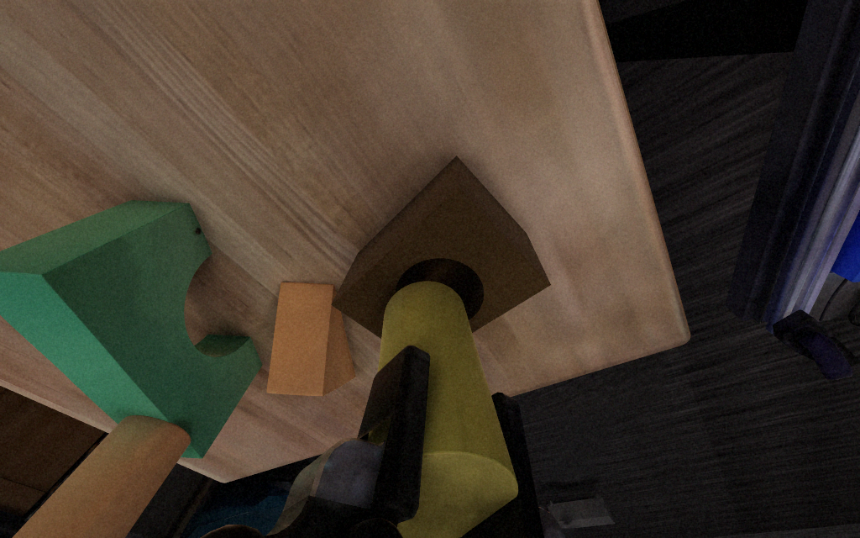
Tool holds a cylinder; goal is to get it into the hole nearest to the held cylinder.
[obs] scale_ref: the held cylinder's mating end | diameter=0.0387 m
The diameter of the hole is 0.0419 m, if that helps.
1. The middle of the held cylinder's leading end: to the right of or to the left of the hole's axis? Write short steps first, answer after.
Leading end at (424, 316), hole at (439, 296)
Gap along the axis ≈ 5.3 mm
Pushed straight in, it lands at (425, 308)
Its miss has a component of 13.0 px to the left
Scale that way ≈ 2.1 px/mm
Offset = 13.0 / 2.1 = 6.2 mm
Answer: Left
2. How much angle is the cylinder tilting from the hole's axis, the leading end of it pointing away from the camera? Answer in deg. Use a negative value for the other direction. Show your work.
If it were straight, the cylinder would be seen about 44° from end-on
It's seen about 35° from end-on
Its rear end leans 44 - 35 = 9° nearer to the camera, so its leading end points further from the camera
Answer: 9
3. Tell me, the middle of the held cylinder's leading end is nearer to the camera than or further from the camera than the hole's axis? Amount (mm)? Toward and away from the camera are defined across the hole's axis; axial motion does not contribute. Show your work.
Leading end at (424, 316), hole at (439, 296)
Gap along the axis ≈ 5.3 mm
Pushed straight in, it lands at (425, 308)
Its miss has a component of 13.9 px further from the camera
Scale that way ≈ 1.6 px/mm
Offset = 13.9 / 1.6 = 8.7 mm
Answer: Further, 8.7 mm
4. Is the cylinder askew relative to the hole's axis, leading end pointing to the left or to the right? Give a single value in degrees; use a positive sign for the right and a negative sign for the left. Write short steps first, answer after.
Leading end at (424, 316)
50 mm back along its center line: (432, 408)
If it were straight, that would be at (413, 422)
The difference has a component of 17.6 px to the right
At about 3.11 px/mm, that's 17.6 / 3.11 = 5.7 mm
Its rear end leans asin(5.7 / 50) = 7° that way, so its leading end points to the left
Answer: -7
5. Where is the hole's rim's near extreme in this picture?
(443, 258)
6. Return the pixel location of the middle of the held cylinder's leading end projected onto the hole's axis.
(439, 303)
